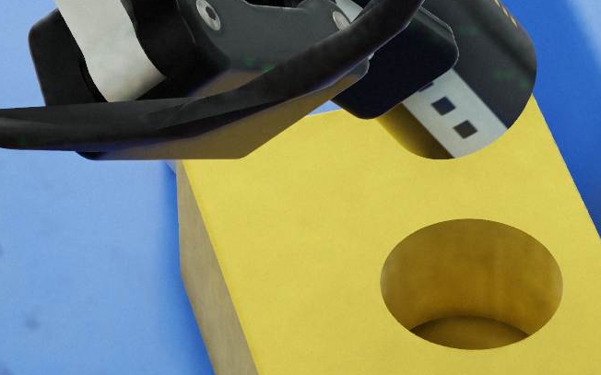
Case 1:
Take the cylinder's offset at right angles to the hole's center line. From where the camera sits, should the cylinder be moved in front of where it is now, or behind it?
in front

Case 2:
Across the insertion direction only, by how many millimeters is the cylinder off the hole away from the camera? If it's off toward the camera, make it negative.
+10 mm

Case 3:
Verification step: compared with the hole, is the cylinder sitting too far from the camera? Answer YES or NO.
YES

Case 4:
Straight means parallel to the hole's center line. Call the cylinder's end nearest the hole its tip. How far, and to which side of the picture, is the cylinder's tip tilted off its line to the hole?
26° to the right

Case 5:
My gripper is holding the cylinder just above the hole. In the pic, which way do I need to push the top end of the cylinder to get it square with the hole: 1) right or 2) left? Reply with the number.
1

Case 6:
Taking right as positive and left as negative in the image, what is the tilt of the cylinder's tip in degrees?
26°

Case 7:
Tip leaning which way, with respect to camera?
Away from the camera.

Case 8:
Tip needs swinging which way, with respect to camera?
Toward the camera.

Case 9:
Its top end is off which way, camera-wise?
Toward the camera.

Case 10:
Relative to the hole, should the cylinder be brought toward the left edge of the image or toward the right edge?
It should be brought toward the right edge.
